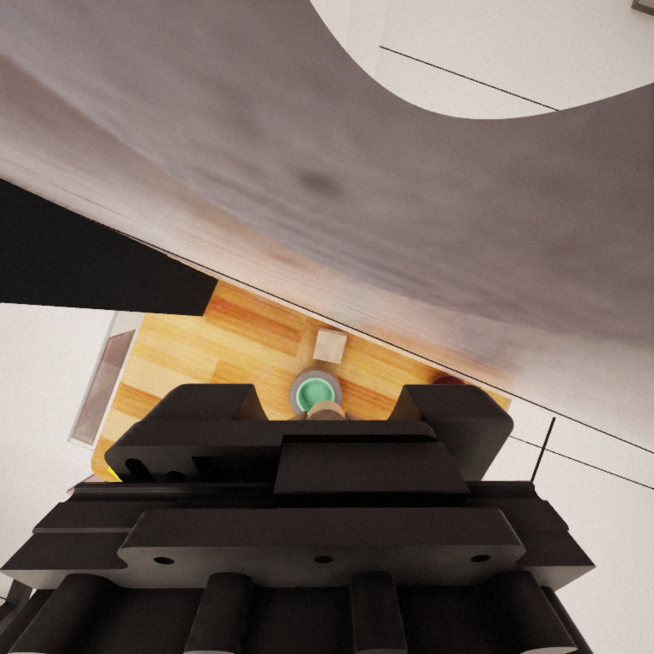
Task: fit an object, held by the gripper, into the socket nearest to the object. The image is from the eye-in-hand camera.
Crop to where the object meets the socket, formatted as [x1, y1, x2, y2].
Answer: [270, 360, 370, 460]
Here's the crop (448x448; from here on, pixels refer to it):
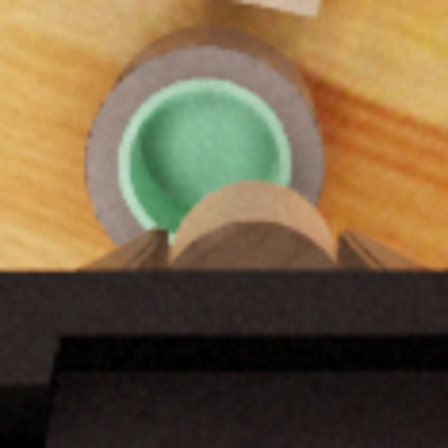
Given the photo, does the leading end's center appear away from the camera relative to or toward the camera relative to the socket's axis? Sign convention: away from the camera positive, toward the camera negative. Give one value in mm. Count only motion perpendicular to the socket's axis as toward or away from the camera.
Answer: 7
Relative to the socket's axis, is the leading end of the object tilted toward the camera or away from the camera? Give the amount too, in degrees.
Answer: 8.9° away
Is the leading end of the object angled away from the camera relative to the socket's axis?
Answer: Yes
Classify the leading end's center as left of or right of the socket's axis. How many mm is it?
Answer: 11 mm right
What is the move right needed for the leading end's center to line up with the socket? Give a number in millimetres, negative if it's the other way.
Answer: -11
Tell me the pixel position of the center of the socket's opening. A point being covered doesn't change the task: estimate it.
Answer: [204, 165]
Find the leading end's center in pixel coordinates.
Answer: [253, 268]
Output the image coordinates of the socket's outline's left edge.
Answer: [129, 158]
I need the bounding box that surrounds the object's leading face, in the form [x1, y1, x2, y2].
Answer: [168, 180, 337, 360]
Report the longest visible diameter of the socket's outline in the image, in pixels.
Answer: 152
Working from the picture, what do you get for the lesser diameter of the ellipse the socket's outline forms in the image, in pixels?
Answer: 150
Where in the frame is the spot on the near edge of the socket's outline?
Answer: [211, 89]
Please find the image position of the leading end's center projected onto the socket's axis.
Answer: [194, 225]
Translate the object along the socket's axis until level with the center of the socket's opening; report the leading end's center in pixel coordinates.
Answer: [254, 201]
